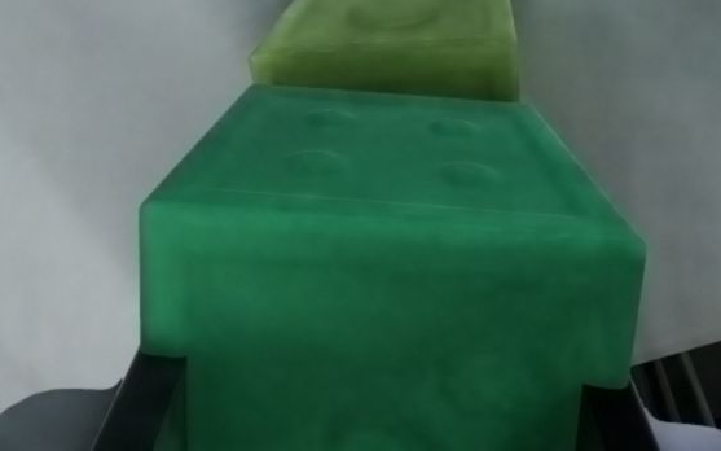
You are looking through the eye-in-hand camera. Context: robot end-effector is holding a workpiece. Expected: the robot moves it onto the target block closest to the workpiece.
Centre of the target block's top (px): (390, 167)
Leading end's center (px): (382, 224)
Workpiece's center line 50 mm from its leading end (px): (378, 424)
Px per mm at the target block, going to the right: 4.7
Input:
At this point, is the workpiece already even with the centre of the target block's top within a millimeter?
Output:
No
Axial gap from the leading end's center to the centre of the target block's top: 12.2 mm
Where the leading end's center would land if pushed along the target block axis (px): (390, 187)
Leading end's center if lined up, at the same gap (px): (383, 203)
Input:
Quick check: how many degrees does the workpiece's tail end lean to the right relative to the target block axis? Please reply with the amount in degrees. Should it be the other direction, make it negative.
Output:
4
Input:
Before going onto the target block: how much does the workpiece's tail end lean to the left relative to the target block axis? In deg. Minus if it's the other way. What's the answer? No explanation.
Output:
-4
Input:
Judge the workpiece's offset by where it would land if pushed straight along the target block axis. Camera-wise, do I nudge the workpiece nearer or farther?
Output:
nearer
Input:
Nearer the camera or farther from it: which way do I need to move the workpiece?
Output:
Nearer the camera.
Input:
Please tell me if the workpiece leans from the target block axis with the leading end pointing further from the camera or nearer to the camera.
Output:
Further
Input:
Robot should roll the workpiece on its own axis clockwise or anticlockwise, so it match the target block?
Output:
anticlockwise
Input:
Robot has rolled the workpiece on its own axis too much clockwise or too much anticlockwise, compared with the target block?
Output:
clockwise
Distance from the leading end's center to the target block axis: 5.2 mm
